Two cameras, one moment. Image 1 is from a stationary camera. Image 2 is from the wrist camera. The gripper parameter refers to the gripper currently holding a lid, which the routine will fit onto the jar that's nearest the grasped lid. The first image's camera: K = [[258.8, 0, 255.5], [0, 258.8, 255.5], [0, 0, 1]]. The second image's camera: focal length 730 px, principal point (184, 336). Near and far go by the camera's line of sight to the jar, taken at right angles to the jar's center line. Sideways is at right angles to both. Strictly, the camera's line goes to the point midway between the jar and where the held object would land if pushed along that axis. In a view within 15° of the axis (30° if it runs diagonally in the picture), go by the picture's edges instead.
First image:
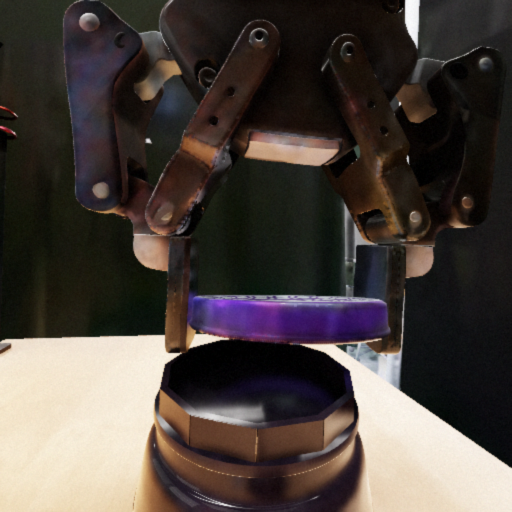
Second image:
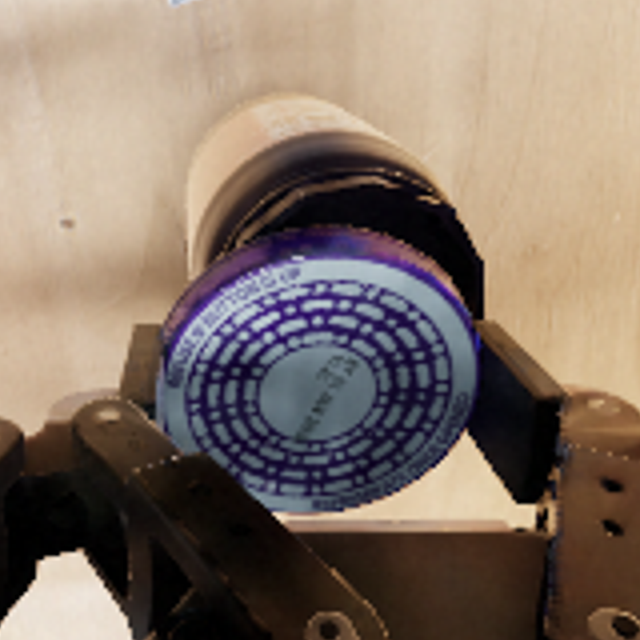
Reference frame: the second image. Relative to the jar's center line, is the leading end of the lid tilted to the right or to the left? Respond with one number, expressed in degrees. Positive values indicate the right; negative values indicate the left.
3

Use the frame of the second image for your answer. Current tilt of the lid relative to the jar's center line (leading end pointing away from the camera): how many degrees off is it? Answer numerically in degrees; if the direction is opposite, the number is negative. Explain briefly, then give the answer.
Leading end at (311, 372)
10 mm back along its center line: (318, 400)
If it were straight, that would be at (319, 394)
The difference has a component of 5.0 px further from the camera
At about 4.37 px/mm, that's 5.0 / 4.37 = 1.1 mm
Its tail end leans asin(1.1 / 10) = 6° that way, so its leading end points nearer to the camera
Answer: -6

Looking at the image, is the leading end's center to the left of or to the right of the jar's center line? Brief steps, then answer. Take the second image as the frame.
Leading end at (311, 372), jar at (352, 316)
Gap along the axis ≈ 11.7 mm
Pushed straight on, it lands at (302, 348)
Its miss has a component of 58.2 px to the left
Scale that way ≈ 4.53 px/mm
Offset = 58.2 / 4.53 = 12.8 mm
Answer: Left

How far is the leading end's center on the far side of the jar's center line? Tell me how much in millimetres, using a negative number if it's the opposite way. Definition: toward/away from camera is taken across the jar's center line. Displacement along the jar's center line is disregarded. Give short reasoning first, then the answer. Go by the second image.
The second image: leading end at (311, 372), jar at (352, 316)
The first image: leading end at (285, 324), jar at (257, 366)
Let g be the gap along the axis, d the offset away from the second image's camera, and s the offset to the right in the second image
s ≈ -12.8 mm
In the second image it looks 6.2 mm out along the axis: 0.44 g + 0.9 d + 0.08 s = 6.2
In the first image it looks 14.2 mm out along the axis: 0.92 g + 0.34 d - 0.21 s = 14.2
Solving: g = 11.7 mm, d = 2.3 mm
Answer: 2.3

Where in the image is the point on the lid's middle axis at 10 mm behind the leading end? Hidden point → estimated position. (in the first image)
(285, 296)

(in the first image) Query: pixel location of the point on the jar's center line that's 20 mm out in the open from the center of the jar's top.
(259, 305)

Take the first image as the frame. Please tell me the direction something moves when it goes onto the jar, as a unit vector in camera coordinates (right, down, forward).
[-0.03, 1.00, 0.00]

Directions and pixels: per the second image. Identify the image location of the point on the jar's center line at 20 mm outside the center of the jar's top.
(373, 355)

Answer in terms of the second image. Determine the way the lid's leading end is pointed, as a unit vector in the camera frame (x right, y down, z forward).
[0.00, -0.52, 0.85]

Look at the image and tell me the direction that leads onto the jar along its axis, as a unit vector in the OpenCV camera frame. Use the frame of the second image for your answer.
[0.00, -0.41, 0.91]

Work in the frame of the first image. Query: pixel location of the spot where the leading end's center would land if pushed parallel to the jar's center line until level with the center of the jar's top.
(284, 357)

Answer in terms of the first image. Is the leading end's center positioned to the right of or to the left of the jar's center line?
Right

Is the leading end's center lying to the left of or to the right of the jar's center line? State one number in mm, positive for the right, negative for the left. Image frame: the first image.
9.2
